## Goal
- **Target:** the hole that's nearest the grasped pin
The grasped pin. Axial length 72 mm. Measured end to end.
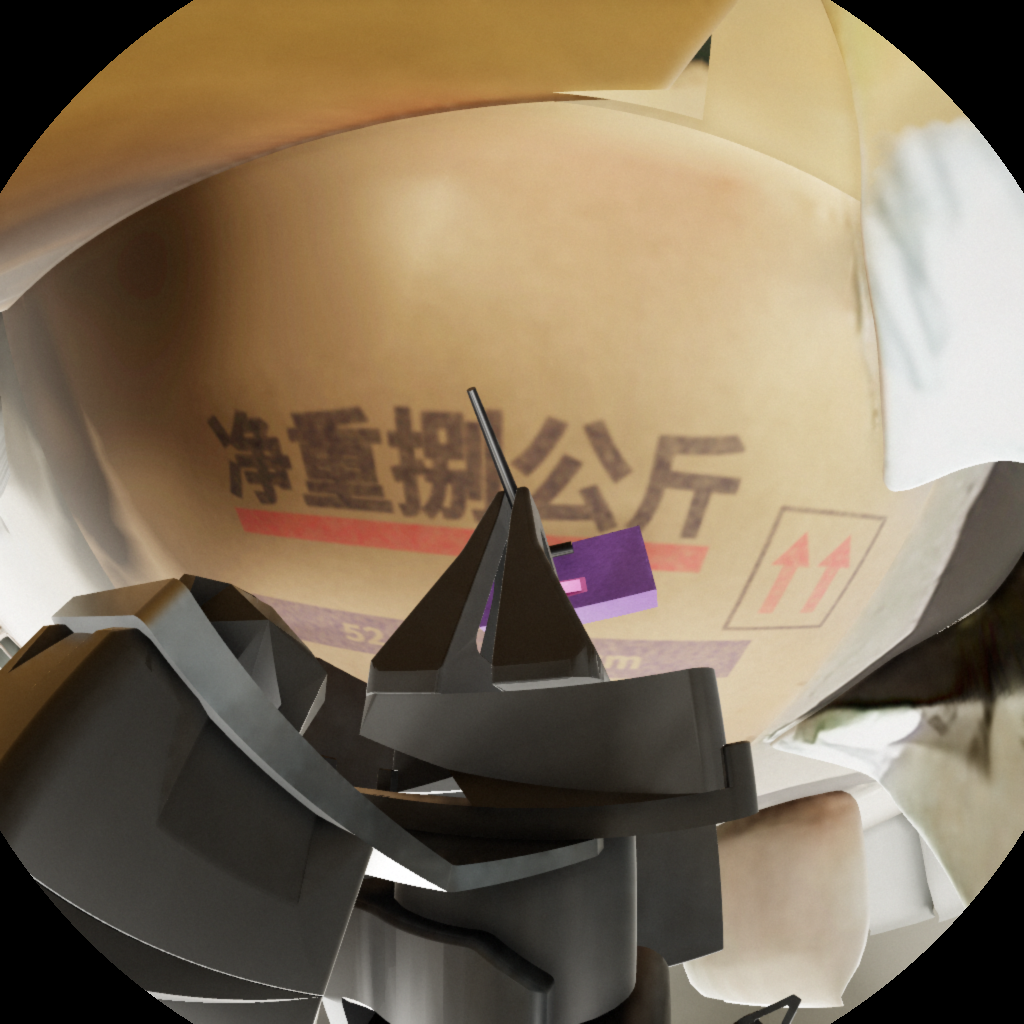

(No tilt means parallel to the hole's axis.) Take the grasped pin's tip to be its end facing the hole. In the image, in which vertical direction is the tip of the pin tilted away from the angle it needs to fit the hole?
Down
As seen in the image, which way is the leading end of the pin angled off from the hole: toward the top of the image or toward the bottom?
bottom
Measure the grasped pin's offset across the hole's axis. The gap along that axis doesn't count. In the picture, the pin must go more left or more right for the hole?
More left
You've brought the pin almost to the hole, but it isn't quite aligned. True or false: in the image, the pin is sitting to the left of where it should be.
False
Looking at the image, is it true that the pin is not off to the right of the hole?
No
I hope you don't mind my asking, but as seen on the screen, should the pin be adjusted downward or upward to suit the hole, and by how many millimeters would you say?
Downward, 3.8 mm
